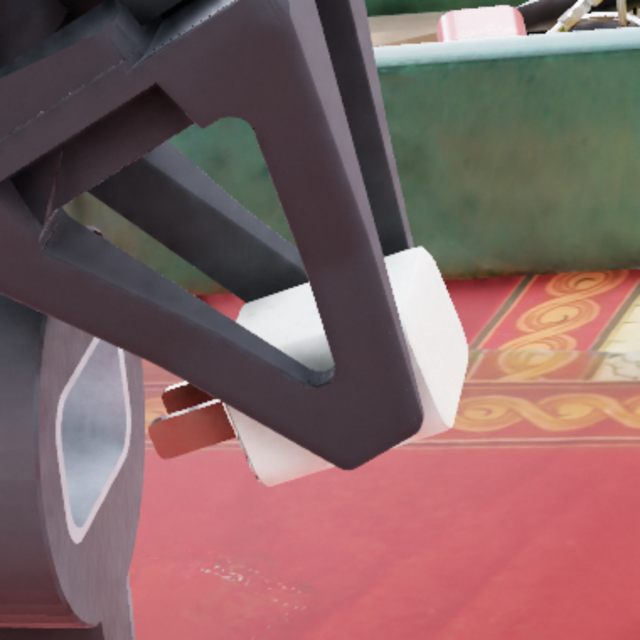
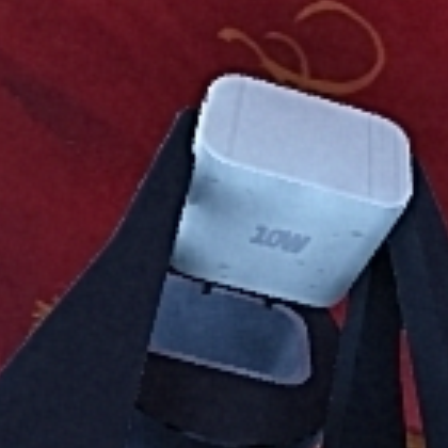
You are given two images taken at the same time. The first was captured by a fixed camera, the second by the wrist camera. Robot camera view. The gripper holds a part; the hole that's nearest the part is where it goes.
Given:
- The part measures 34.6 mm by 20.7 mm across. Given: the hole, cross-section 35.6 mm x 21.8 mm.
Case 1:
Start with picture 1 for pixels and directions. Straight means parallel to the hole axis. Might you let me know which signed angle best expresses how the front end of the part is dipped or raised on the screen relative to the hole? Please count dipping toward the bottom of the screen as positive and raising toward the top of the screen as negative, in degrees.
+17°

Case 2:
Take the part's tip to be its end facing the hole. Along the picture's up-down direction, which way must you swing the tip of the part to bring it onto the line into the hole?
Upward

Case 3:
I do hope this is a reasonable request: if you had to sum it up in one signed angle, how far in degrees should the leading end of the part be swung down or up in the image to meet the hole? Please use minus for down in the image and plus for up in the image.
+17°

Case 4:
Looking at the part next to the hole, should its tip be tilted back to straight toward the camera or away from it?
Its tip should be tilted back toward the camera.

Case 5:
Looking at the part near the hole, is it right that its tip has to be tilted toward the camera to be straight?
Yes

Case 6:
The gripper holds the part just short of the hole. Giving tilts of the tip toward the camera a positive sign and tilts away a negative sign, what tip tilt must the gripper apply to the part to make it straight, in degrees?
+3°
